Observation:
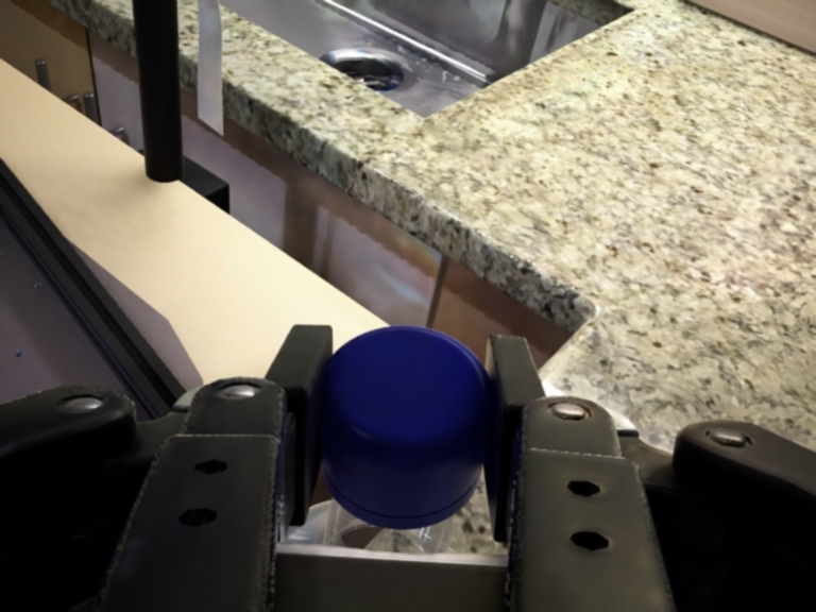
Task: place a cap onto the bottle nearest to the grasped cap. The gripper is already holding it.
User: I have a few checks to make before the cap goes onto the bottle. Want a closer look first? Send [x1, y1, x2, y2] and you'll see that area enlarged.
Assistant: [210, 210, 570, 570]
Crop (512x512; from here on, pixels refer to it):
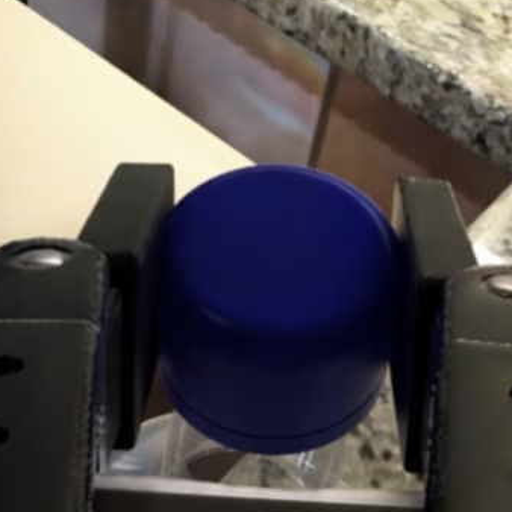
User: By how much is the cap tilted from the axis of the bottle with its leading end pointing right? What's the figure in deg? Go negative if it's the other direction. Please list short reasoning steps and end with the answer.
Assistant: Leading end at [272, 353]
20 mm back along its center line: [278, 254]
If it were straight, that would be at [296, 256]
The difference has a component of 17.8 px left
At about 8.46 px/mm, that's 17.8 / 8.46 = 2.1 mm
Its top leans asin(2.1 / 20) = 6° that way, so its leading end points right
Answer: +6
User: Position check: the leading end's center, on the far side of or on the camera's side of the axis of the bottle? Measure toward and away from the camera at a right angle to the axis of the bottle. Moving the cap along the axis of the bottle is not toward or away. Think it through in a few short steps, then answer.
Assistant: Leading end at [272, 353], bottle at [257, 440]
Gap along the axis ≈ 17.2 mm
Pushed straight on, it lands at [255, 424]
Its miss has a component of 15.3 px away from the camera
Scale that way ≈ 6.25 px/mm
Offset = 15.3 / 6.25 = 2.4 mm
Answer: far side
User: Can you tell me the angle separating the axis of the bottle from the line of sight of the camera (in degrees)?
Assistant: 31°
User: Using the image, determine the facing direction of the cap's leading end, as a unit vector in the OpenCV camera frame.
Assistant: [-0.04, 0.72, 0.69]
